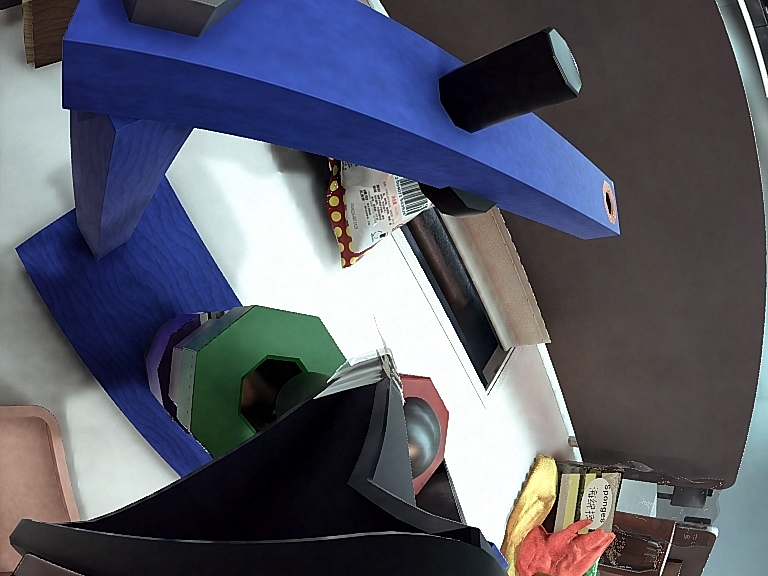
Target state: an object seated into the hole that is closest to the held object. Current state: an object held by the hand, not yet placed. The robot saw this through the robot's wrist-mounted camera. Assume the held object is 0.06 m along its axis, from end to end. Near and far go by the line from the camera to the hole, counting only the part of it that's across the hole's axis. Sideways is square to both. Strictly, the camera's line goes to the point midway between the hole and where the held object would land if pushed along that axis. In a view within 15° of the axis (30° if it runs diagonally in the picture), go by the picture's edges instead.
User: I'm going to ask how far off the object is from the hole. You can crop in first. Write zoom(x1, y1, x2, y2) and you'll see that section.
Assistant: zoom(180, 240, 470, 530)
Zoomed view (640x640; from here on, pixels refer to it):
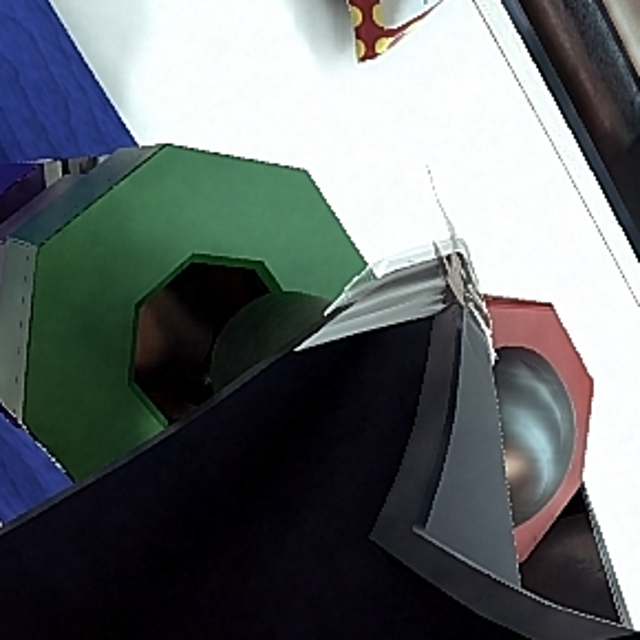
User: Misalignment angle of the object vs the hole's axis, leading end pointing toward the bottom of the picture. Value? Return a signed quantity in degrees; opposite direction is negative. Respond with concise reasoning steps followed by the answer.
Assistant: Leading end at (268, 363)
50 mm back along its center line: (483, 437)
If it were straight, that would be at (487, 433)
The difference has a component of 5.3 px toward the bottom of the picture
At about 8.48 px/mm, that's 5.3 / 8.48 = 0.6 mm
Its tail end leans asin(0.6 / 50) = 1° that way, so its leading end points toward the top of the picture
Final answer: -1
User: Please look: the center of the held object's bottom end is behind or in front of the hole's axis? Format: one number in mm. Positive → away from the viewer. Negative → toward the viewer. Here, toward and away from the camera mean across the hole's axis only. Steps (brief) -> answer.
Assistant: Leading end at (268, 363), hole at (218, 349)
Gap along the axis ≈ 2.2 mm
Pushed straight in, it lands at (261, 361)
Its miss has a component of 45.2 px away from the viewer
Scale that way ≈ 5.43 px/mm
Offset = 45.2 / 5.43 = 8.3 mm
Final answer: 8.3
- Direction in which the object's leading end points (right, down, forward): [-0.66, 0.06, 0.75]
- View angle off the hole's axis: 28°
